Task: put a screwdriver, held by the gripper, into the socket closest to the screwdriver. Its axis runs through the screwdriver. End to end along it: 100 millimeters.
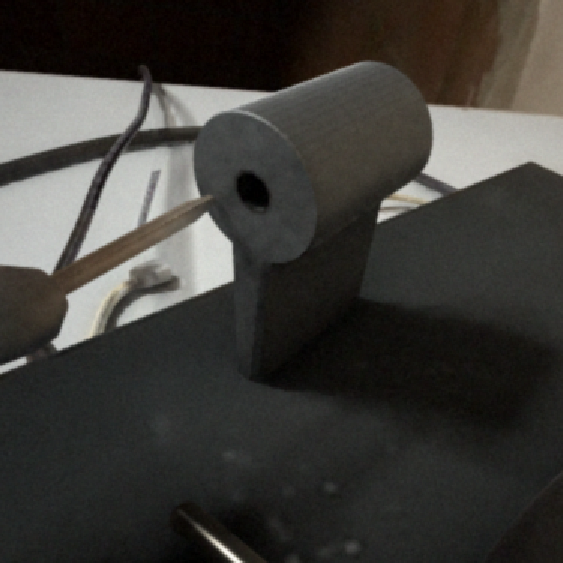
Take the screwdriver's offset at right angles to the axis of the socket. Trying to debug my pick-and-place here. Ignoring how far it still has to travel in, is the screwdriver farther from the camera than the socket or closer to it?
Farther
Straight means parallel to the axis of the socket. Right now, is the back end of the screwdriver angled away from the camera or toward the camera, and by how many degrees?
Away from the camera, 6 degrees
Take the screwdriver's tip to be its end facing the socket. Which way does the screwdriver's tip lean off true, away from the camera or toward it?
Toward
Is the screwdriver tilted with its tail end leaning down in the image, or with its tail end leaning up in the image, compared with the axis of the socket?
down
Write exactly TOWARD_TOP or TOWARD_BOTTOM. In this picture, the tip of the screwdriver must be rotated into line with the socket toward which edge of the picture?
TOWARD_BOTTOM
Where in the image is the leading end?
[213, 198]
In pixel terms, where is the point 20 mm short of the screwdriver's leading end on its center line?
[131, 244]
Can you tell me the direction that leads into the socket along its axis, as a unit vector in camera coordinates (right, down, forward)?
[0.47, -0.51, 0.72]
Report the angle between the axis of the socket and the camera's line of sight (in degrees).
47
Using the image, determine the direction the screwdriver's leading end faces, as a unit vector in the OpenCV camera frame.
[0.53, -0.56, 0.64]
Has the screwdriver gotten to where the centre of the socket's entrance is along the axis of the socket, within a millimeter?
yes
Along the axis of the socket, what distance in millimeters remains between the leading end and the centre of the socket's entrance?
0 mm
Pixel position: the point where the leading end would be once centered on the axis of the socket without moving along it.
[252, 192]
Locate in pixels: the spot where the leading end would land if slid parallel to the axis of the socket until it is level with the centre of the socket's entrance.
[214, 198]
